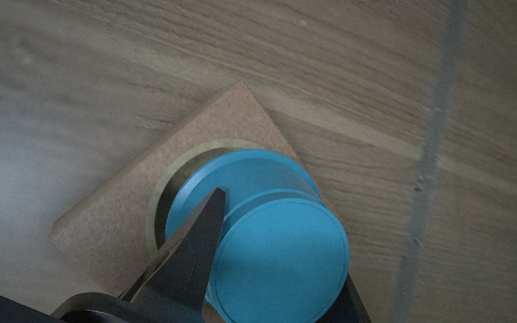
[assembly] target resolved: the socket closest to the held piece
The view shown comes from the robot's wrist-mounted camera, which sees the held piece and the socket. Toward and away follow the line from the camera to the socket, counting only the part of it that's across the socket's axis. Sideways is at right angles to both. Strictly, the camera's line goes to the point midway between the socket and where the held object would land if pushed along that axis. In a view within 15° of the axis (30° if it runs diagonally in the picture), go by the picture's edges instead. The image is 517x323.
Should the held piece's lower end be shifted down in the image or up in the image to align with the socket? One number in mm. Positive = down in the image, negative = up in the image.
0

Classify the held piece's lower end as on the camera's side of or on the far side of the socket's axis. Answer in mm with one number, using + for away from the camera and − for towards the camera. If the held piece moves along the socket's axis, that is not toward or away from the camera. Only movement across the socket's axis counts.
-1

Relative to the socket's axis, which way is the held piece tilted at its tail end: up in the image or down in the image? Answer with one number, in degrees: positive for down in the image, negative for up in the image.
+11

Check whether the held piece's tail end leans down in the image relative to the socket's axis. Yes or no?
yes

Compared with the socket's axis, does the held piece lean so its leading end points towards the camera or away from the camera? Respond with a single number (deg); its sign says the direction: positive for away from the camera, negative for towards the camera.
0
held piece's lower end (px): [248, 229]
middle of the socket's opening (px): [230, 221]
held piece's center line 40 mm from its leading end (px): [281, 267]
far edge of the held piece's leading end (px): [310, 258]
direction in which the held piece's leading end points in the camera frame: [-0.33, -0.19, 0.92]
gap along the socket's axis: 26 mm
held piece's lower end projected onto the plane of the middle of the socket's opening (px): [228, 219]
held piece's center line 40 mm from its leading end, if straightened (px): [291, 249]
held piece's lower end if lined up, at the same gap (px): [250, 231]
